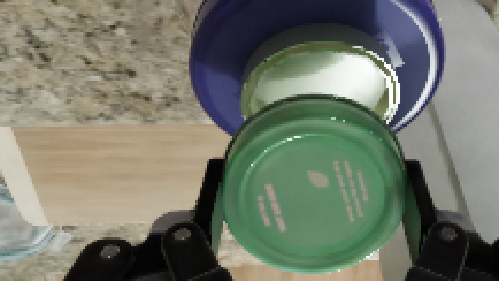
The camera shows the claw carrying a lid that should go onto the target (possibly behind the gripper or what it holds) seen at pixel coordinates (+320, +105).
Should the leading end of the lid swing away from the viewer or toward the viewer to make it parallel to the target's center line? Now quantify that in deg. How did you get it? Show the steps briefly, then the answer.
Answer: If it were straight, the lid would be seen about 54° from end-on
It's seen about 35° from end-on
Its rear end leans 54 - 35 = 19° toward the viewer, so its leading end points away from the viewer
Answer: 19° toward
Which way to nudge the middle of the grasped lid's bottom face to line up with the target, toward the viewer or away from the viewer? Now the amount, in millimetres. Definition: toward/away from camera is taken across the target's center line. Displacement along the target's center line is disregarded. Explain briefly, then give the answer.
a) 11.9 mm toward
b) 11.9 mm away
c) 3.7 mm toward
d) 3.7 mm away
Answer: Leading end at [314, 175], target at [320, 105]
Gap along the axis ≈ 25.8 mm
Pushed straight on, it lands at [311, 125]
Its miss has a component of 19.2 px away from the viewer
Scale that way ≈ 1.61 px/mm
Offset = 19.2 / 1.61 = 11.9 mm
Answer: a
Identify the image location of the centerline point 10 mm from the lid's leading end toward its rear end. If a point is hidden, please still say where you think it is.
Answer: [314, 192]
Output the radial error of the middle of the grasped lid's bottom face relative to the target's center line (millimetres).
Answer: 13.0
